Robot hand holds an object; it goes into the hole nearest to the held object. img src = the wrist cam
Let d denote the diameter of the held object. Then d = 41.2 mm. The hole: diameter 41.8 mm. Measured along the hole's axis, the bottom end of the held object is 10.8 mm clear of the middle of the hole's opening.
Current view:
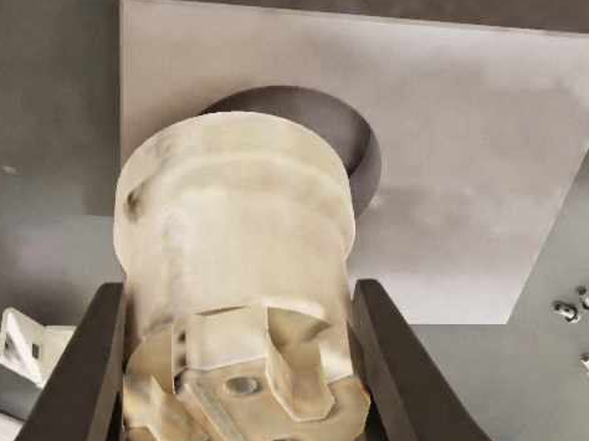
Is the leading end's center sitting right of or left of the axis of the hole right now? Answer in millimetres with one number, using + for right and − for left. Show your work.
Leading end at (234, 197), hole at (275, 176)
Gap along the axis ≈ 10.8 mm
Pushed straight in, it lands at (232, 159)
Its miss has a component of 41.8 px left
Scale that way ≈ 5.31 px/mm
Offset = 41.8 / 5.31 = 7.9 mm
Answer: -7.9
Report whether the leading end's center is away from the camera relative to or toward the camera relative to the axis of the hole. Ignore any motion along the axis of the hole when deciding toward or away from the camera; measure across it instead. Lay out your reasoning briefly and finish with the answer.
Leading end at (234, 197), hole at (275, 176)
Gap along the axis ≈ 10.8 mm
Pushed straight in, it lands at (232, 159)
Its miss has a component of 21.8 px toward the camera
Scale that way ≈ 4.07 px/mm
Offset = 21.8 / 4.07 = 5.4 mm
Answer: Toward
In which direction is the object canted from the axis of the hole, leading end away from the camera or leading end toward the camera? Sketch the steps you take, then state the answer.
Leading end at (234, 197)
30 mm back along its center line: (241, 340)
If it were straight, that would be at (243, 331)
The difference has a component of 9.2 px away from the camera
At about 4.22 px/mm, that's 9.2 / 4.22 = 2.2 mm
Its tail end leans asin(2.2 / 30) = 4° that way, so its leading end points toward the camera
Answer: Toward
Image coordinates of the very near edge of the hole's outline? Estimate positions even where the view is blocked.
(269, 85)
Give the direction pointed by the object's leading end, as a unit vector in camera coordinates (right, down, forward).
[-0.11, -0.72, 0.69]
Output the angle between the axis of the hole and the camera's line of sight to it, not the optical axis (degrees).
41
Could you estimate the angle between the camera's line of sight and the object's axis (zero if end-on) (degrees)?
46
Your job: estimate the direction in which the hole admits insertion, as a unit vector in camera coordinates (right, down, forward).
[-0.12, -0.66, 0.74]
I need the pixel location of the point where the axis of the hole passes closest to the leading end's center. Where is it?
(280, 215)
